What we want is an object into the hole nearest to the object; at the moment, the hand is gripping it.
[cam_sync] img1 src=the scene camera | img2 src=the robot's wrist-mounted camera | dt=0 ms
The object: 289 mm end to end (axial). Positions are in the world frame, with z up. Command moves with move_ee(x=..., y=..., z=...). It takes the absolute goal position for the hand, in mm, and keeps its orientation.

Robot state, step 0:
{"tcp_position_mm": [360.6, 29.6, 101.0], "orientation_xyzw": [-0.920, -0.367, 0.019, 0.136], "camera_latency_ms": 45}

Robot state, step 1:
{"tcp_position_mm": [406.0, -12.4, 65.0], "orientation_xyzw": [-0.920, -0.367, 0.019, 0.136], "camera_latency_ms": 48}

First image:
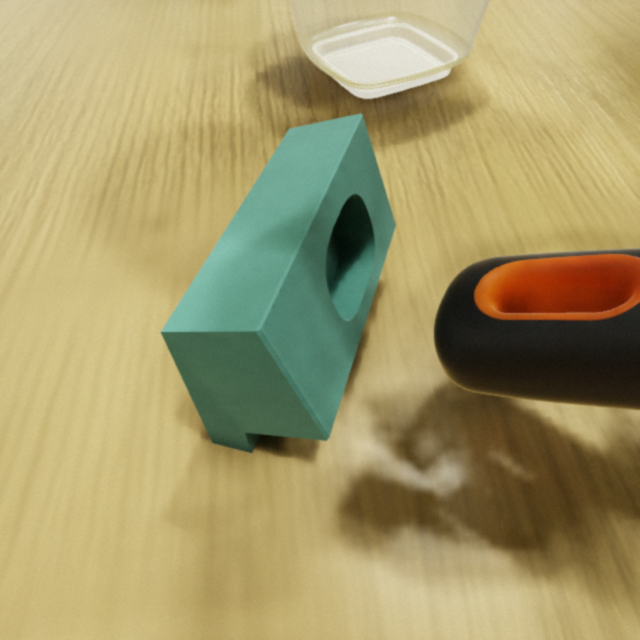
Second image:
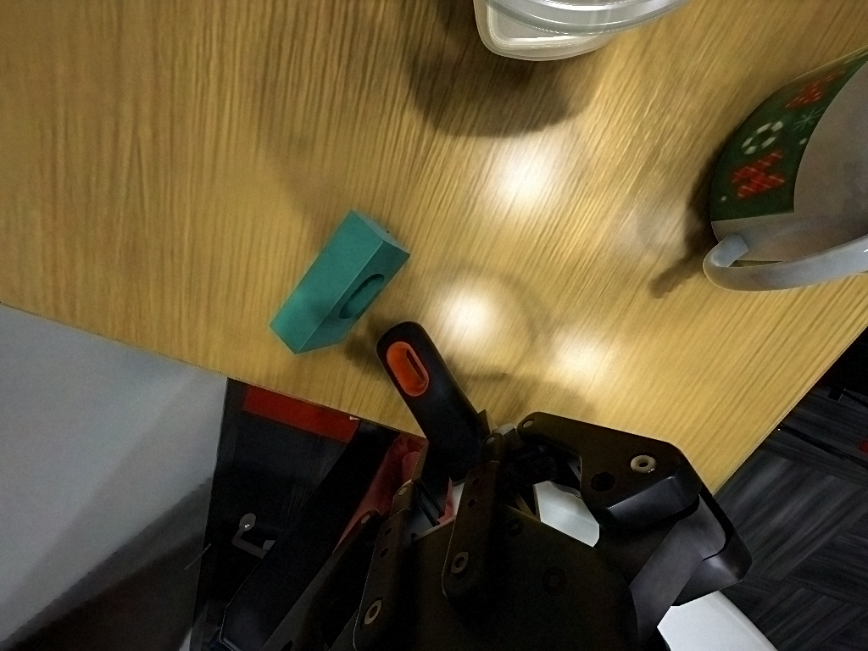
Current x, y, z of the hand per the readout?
[406.0, -12.4, 65.0]
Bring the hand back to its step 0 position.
move_ee(x=360.6, y=29.6, z=101.0)
